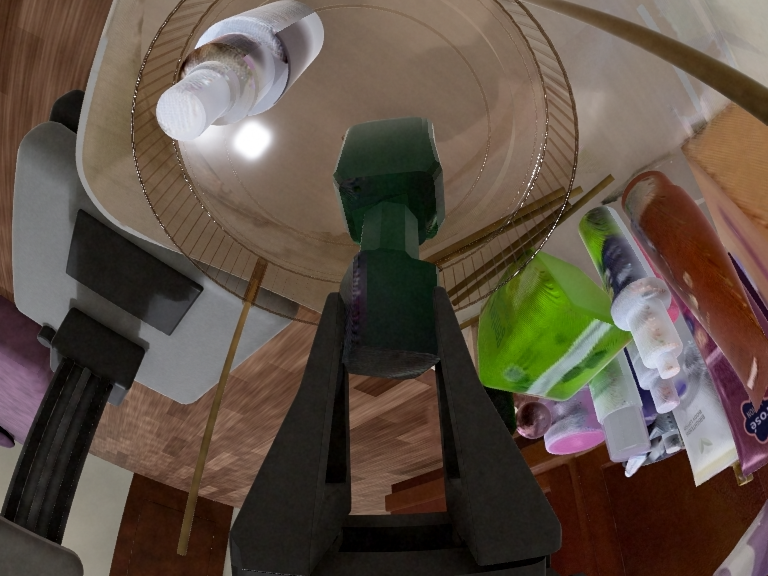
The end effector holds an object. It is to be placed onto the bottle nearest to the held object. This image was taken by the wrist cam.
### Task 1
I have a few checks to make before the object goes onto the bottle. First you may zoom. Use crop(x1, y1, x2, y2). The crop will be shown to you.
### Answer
crop(270, 200, 480, 410)
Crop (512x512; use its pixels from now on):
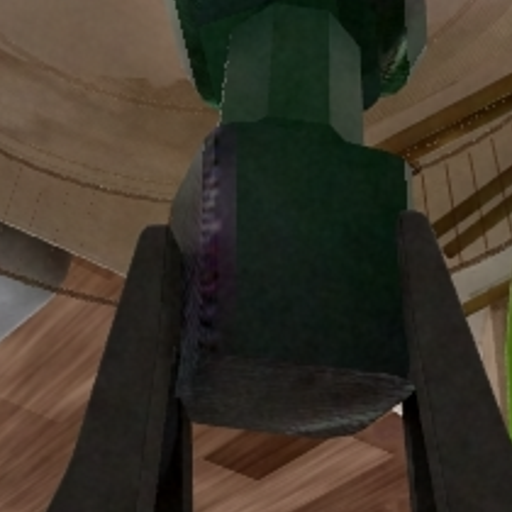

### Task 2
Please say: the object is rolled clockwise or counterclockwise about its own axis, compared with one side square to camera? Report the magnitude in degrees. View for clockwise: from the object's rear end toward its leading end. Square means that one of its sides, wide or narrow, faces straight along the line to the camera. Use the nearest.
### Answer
clockwise, 20 deg

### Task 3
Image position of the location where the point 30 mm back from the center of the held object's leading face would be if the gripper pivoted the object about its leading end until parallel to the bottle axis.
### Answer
[281, 362]

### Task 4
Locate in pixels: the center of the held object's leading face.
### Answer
[287, 192]

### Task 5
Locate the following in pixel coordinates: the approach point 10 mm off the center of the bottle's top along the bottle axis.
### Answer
[285, 222]

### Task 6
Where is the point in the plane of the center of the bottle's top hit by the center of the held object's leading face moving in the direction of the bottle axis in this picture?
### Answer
[288, 161]

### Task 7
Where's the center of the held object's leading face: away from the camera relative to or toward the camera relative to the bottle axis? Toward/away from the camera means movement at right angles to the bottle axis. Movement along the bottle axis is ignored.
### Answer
toward

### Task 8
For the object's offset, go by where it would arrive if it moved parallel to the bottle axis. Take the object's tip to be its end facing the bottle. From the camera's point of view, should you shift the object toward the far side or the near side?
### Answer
The far side

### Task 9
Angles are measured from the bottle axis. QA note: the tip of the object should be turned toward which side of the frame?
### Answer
Right

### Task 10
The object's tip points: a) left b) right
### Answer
a

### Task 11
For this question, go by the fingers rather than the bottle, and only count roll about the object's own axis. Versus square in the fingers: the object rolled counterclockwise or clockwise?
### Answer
clockwise

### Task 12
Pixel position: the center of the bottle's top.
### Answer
[287, 175]

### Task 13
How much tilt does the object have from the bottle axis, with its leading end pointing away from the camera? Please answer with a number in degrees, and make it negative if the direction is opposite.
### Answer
-12

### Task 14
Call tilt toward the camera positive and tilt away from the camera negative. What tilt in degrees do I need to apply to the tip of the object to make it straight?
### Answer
-12°

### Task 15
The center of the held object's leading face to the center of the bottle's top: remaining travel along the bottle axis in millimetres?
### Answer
6.5 mm
